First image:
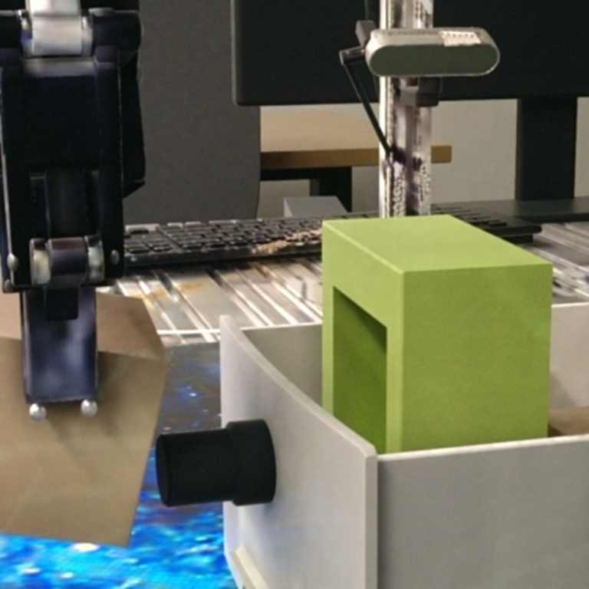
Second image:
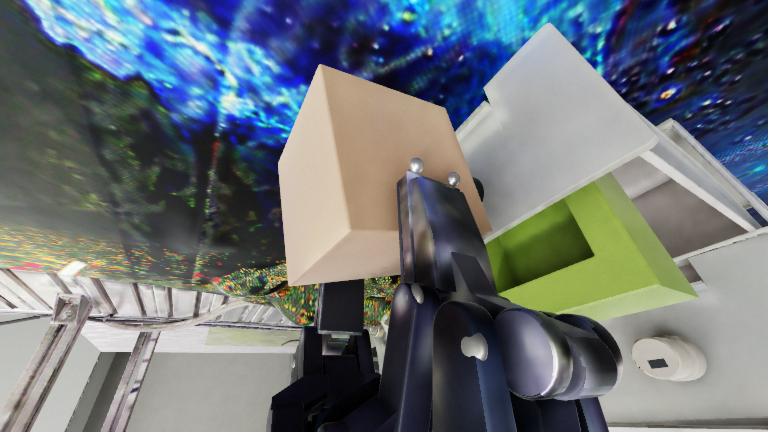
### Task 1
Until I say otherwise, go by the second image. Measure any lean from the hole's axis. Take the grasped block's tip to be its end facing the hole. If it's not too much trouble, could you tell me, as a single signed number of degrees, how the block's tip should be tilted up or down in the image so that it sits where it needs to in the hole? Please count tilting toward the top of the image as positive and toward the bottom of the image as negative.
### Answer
-10°

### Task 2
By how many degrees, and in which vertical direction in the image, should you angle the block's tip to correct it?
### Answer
10° down

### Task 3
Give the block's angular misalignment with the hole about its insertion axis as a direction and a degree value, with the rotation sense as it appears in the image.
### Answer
clockwise 5 deg

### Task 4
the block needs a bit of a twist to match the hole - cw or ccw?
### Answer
ccw

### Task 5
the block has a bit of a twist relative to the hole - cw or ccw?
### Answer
cw

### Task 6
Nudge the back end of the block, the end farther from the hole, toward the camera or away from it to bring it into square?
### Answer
Away from it

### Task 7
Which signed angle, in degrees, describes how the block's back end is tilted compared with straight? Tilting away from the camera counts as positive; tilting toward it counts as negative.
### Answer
-8°

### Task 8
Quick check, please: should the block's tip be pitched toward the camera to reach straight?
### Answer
Yes
